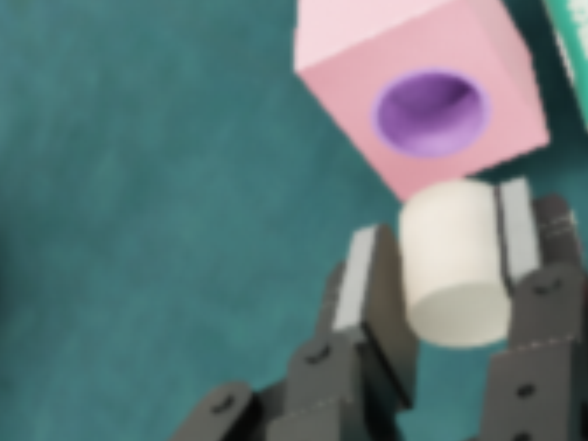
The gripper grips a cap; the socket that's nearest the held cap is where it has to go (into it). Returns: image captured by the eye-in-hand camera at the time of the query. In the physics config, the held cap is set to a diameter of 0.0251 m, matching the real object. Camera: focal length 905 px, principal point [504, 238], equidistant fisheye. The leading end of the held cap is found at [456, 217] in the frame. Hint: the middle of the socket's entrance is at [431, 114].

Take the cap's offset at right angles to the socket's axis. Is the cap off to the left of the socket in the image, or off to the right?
It's off to the right.
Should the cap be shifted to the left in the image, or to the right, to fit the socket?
It should be shifted to the left.
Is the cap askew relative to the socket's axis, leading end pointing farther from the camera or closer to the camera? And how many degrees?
2 degrees closer
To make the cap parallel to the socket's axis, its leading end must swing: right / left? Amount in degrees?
0 degrees
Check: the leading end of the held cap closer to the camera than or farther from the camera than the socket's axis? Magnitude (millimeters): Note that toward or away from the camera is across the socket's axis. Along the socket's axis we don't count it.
3.6 mm farther
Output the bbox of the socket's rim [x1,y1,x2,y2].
[377, 72, 484, 153]
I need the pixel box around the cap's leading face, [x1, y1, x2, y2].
[399, 179, 513, 252]
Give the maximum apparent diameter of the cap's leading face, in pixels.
115
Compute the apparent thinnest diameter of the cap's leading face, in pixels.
72
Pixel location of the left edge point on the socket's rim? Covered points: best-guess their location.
[377, 121]
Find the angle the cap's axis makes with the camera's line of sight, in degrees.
51
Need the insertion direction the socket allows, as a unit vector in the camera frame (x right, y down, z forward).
[-0.13, -0.76, 0.64]
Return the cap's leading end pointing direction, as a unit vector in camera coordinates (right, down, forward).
[-0.13, -0.78, 0.61]
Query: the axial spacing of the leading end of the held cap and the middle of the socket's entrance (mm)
30.4
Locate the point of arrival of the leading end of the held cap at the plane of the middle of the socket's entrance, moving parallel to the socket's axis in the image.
[445, 124]
